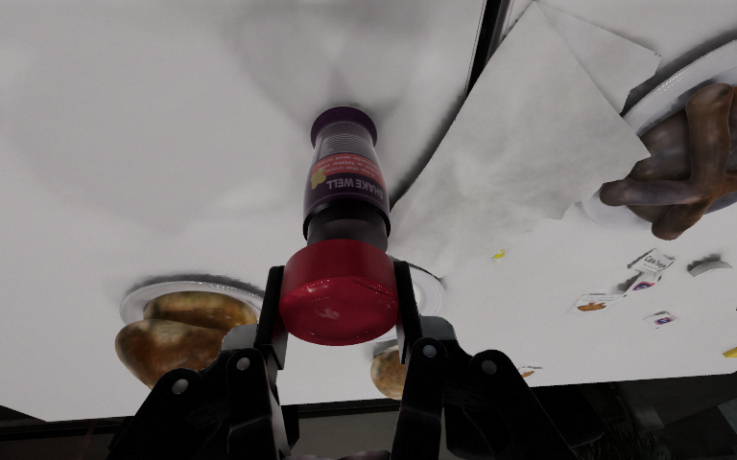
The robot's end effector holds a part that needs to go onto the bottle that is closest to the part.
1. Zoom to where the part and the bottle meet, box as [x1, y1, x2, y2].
[230, 140, 430, 340]
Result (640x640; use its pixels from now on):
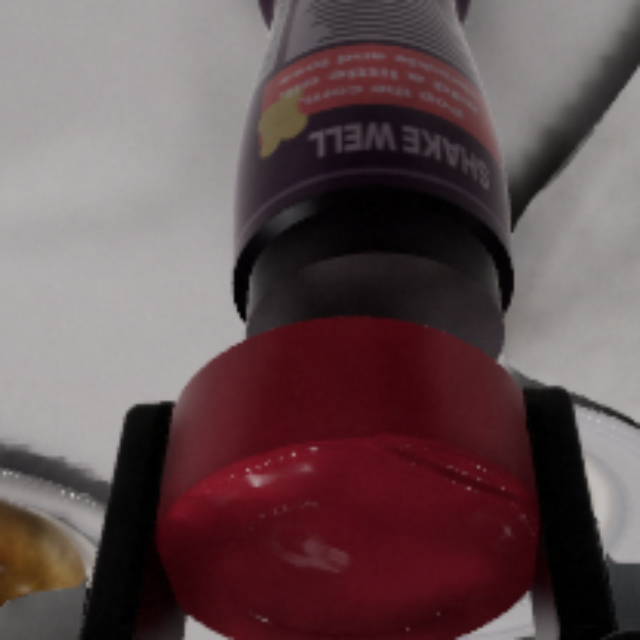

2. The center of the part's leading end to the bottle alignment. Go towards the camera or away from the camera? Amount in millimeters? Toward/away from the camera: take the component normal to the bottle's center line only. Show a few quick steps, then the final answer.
Leading end at (352, 439), bottle at (376, 343)
Gap along the axis ≈ 26.0 mm
Pushed straight on, it lands at (350, 301)
Its miss has a component of 42.8 px towards the camera
Scale that way ≈ 4.11 px/mm
Offset = 42.8 / 4.11 = 10.4 mm
Answer: 10.4 mm away

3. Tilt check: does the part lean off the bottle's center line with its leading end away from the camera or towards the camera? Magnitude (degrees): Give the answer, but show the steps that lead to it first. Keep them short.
Leading end at (352, 439)
20 mm back along its center line: (353, 565)
If it were straight, that would be at (354, 569)
The difference has a component of 4.4 px towards the camera
At about 3.87 px/mm, that's 4.4 / 3.87 = 1.1 mm
Its back end leans asin(1.1 / 20) = 3° that way, so its leading end points away from the camera
Answer: 3° away
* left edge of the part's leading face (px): (171, 445)
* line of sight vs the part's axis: 52°
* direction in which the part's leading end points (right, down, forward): [-0.07, -0.69, 0.72]
